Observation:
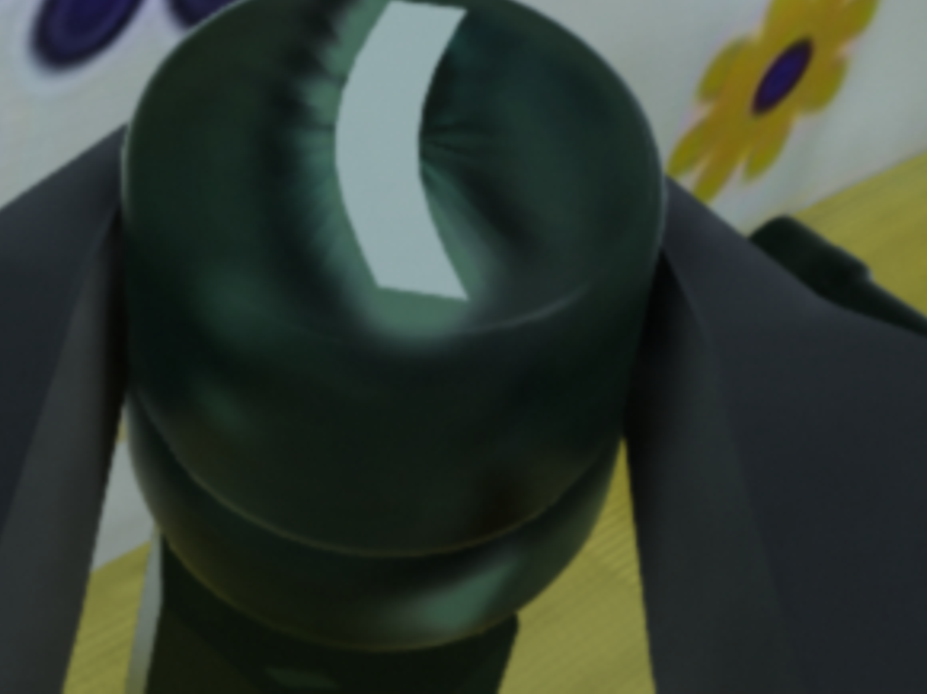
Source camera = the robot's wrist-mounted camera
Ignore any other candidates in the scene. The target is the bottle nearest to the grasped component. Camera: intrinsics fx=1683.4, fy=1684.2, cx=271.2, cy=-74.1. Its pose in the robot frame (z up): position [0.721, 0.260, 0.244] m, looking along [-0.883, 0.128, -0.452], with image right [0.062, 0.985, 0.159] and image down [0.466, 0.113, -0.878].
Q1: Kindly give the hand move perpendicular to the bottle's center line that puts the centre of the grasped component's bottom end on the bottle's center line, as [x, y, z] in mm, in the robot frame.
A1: [-0.3, -0.1, 0.0]
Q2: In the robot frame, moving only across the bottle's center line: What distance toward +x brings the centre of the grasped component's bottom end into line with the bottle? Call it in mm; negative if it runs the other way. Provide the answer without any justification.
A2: -0.3
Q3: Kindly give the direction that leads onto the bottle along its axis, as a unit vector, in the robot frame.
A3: [0.00, 0.00, -1.00]
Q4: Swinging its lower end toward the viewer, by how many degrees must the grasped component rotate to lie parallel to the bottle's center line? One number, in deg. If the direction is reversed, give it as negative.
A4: 13
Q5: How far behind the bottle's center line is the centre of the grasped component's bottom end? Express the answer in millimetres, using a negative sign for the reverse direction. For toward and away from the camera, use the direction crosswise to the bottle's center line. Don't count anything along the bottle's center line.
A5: -0.3
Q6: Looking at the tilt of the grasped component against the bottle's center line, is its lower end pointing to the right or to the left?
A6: Right
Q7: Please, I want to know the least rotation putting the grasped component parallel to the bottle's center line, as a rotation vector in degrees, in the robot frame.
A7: [-9, -11, 0]
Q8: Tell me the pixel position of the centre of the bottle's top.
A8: x=335, y=553
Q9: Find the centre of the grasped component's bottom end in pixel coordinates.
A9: x=367, y=435
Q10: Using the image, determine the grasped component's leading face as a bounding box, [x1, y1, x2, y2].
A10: [133, 254, 603, 660]
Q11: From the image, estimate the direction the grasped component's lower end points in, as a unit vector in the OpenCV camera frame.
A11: [-0.02, 0.78, 0.63]
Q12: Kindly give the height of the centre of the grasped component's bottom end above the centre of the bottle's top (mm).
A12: 11.5 mm
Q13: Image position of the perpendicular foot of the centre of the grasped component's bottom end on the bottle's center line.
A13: x=365, y=431
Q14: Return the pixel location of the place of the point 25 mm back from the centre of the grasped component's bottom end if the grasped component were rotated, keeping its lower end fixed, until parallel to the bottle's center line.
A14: x=444, y=125
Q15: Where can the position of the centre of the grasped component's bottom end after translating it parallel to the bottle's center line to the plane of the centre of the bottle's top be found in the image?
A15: x=336, y=557
